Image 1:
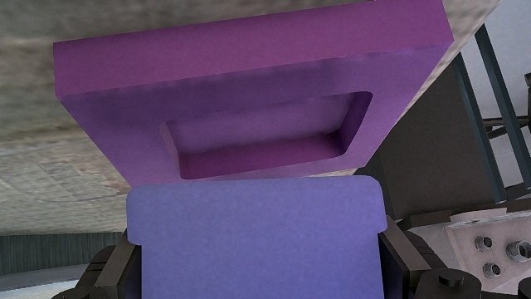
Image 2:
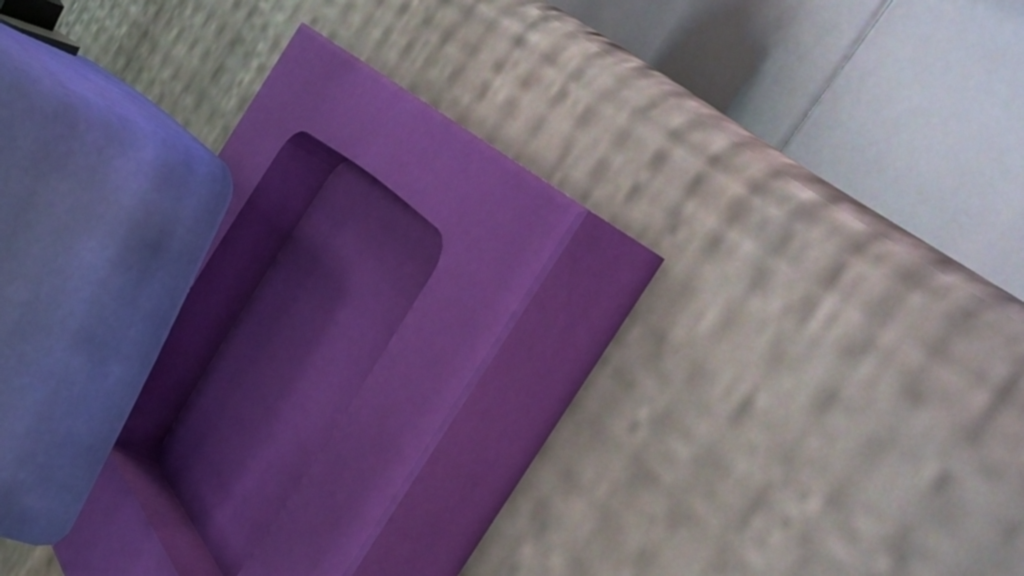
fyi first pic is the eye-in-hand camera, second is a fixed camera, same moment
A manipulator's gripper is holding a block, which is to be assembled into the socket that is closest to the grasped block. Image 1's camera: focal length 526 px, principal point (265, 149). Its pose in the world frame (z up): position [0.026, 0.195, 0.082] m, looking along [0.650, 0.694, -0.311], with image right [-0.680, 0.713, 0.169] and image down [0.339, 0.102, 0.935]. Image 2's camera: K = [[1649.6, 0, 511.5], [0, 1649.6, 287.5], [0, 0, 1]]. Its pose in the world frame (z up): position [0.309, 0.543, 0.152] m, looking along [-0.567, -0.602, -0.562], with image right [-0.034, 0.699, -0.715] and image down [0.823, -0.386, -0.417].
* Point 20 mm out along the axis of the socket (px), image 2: (162, 300)
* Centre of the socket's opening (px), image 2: (257, 347)
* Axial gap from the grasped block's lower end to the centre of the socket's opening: 24.3 mm
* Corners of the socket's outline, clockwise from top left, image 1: (154, 120), (381, 87), (343, 156), (182, 181)
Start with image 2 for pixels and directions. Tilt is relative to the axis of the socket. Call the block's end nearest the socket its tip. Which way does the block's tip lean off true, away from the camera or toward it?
Away
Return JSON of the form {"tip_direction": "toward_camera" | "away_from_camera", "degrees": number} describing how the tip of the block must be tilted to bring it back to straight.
{"tip_direction": "toward_camera", "degrees": 5}
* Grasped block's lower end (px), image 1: (255, 194)
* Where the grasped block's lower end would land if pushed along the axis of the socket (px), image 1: (243, 126)
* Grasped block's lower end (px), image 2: (85, 290)
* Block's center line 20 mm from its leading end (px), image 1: (257, 256)
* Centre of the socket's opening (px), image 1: (266, 142)
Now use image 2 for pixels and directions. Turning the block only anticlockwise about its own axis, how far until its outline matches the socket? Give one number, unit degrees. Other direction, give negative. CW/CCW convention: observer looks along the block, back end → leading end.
-1
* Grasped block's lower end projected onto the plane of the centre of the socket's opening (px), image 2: (198, 345)
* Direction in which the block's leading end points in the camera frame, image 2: [0.72, 0.28, 0.64]
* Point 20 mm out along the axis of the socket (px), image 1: (275, 192)
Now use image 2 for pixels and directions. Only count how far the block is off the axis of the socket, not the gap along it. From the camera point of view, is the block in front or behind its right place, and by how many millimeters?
Behind, 21.3 mm
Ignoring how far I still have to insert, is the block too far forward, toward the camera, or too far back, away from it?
It's too far back.
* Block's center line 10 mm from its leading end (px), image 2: (34, 274)
